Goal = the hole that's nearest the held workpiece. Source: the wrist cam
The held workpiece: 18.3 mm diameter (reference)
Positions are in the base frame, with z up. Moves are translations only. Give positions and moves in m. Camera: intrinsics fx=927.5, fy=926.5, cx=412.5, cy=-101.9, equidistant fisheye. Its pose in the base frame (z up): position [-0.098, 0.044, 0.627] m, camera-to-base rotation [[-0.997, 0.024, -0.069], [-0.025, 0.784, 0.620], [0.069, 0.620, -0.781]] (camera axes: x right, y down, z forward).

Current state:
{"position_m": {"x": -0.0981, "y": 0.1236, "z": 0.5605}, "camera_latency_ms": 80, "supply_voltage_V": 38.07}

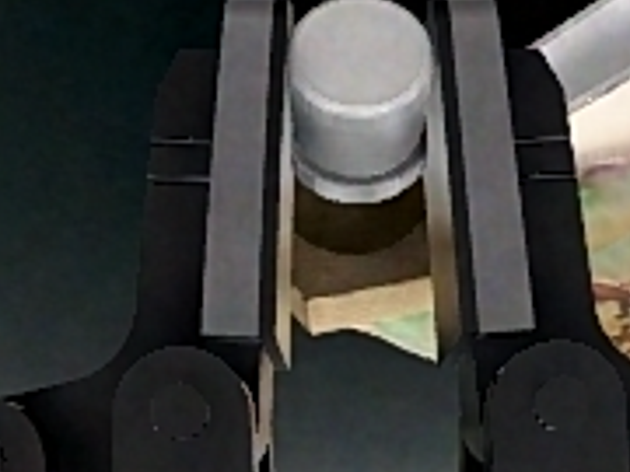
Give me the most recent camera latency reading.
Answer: 80 ms
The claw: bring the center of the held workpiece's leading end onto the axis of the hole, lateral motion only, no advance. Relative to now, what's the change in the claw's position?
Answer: {"x": 0.0003, "y": 0.0001, "z": 0.0003}
